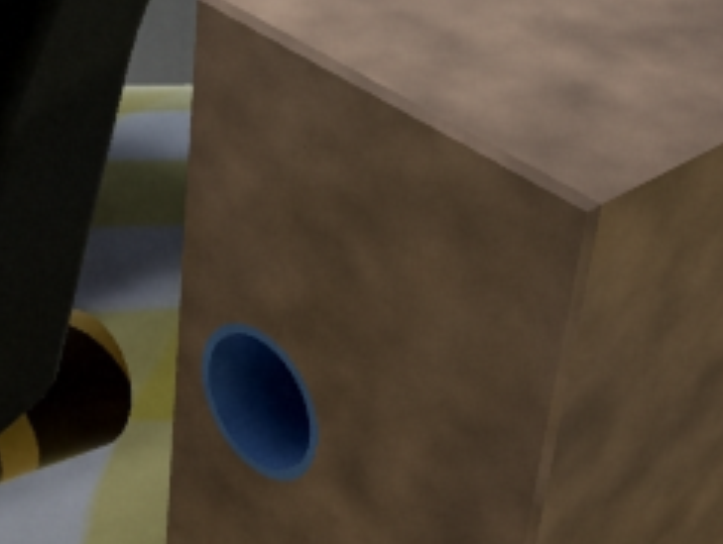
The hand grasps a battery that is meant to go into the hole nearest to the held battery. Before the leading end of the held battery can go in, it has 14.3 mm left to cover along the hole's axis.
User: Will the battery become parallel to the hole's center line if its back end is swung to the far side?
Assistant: Yes
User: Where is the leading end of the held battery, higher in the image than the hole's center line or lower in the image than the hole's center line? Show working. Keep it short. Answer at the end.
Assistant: Leading end at (99, 373), hole at (258, 402)
Gap along the axis ≈ 14.3 mm
Pushed straight in, it lands at (241, 306)
Its miss has a component of 93.3 px toward the top of the picture
Scale that way ≈ 12.62 px/mm
Offset = 93.3 / 12.62 = 7.4 mm
Answer: Higher
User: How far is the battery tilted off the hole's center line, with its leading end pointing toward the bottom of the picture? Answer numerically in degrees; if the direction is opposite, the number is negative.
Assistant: 5
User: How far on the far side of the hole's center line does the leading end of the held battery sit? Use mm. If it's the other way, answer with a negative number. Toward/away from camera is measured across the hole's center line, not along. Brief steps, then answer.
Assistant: Leading end at (99, 373), hole at (258, 402)
Gap along the axis ≈ 14.3 mm
Pushed straight in, it lands at (241, 306)
Its miss has a component of 27.4 px to the near side
Scale that way ≈ 7.31 px/mm
Offset = 27.4 / 7.31 = 3.7 mm
Answer: -3.7
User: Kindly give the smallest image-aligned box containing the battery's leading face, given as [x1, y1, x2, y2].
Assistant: [55, 307, 145, 438]
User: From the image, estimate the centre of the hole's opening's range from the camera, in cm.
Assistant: 15.6 cm
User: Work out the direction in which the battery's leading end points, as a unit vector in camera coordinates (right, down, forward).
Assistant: [0.67, -0.19, 0.72]
